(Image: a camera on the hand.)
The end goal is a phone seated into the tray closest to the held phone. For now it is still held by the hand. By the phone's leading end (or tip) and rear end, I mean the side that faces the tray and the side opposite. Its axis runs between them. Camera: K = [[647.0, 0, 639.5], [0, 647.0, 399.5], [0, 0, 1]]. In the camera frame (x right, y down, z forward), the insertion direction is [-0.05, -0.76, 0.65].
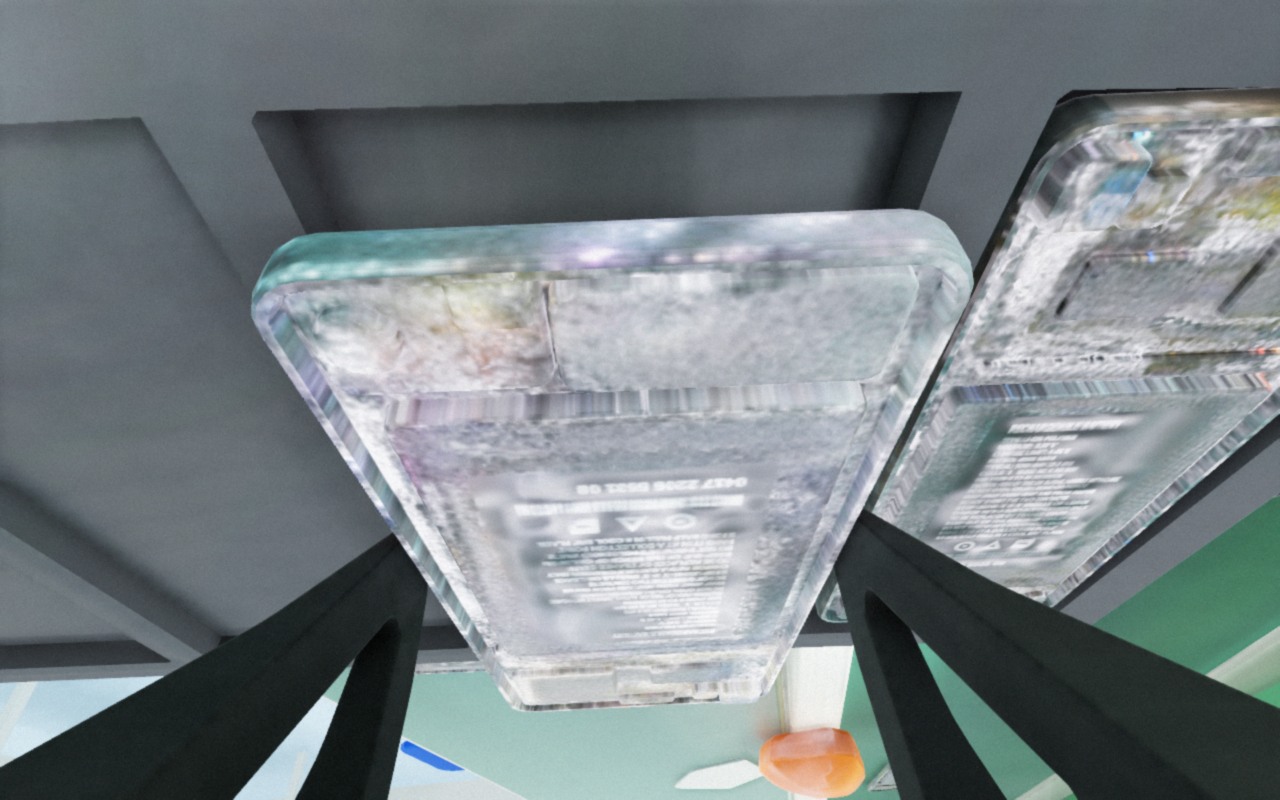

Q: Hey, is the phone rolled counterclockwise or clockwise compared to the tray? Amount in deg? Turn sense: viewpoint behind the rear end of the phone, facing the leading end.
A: 0 degrees
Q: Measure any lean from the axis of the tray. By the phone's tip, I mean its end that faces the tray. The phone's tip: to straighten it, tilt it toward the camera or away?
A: Away, by 2°.
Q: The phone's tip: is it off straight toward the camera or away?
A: Toward, by 2°.
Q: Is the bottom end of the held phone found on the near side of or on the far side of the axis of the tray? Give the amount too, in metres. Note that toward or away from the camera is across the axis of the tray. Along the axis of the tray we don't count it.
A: 0.0036 m to the near side
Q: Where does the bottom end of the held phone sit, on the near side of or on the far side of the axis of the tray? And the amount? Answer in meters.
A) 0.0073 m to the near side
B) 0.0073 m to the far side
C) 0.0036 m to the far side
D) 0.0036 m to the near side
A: D
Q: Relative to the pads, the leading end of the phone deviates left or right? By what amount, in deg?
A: 0 degrees
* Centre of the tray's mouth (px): (626, 495)
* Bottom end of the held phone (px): (632, 562)
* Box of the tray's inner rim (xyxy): [247, 84, 957, 646]
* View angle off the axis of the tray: 58 degrees
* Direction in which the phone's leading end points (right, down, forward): [-0.05, -0.78, 0.63]
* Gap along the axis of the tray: 0.0181 m
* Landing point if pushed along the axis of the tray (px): (629, 486)
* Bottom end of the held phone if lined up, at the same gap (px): (629, 571)
